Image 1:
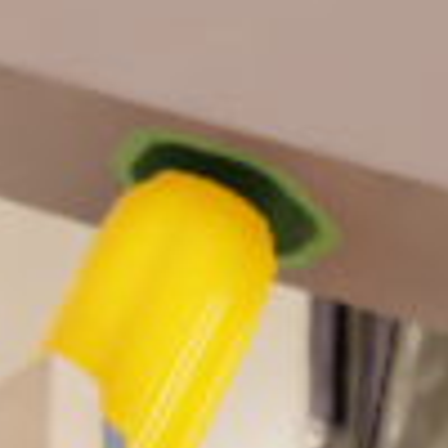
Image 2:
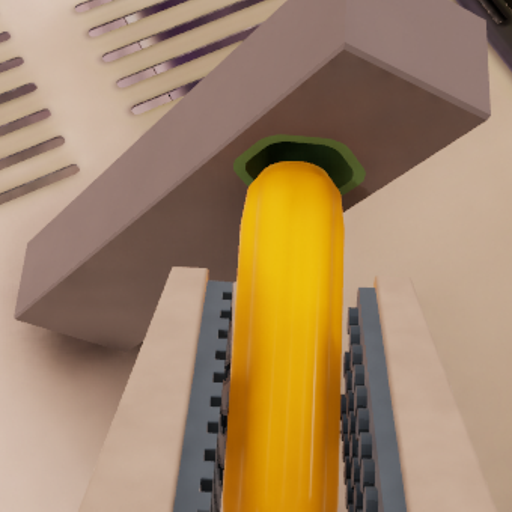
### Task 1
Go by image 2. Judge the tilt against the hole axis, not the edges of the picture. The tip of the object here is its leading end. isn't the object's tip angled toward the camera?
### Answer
yes

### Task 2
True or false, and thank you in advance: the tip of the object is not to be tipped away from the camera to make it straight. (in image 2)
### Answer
False
